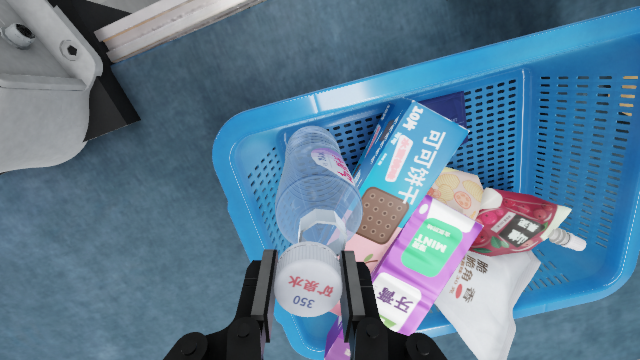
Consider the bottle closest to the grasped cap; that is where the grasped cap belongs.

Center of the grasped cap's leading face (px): (308, 268)
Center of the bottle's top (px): (322, 242)
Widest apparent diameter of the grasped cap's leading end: 63 px
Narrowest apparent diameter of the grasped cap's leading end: 53 px
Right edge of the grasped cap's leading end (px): (340, 266)
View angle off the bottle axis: 35°
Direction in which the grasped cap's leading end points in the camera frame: [-0.03, -0.31, 0.95]
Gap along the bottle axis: 8.7 mm
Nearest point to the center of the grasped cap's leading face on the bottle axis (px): (323, 252)
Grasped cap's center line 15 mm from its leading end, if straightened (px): (309, 290)
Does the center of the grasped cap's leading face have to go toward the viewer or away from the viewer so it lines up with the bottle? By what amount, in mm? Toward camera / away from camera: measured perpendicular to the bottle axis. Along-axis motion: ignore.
Toward, 9.9 mm
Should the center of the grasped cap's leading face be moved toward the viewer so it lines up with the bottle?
Yes
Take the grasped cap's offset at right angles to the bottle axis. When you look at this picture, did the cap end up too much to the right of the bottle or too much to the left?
left
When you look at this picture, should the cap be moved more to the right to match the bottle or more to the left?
right
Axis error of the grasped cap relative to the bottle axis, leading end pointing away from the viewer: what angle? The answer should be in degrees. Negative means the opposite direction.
4
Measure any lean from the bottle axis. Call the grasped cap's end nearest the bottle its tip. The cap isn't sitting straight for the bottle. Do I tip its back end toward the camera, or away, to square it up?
Away
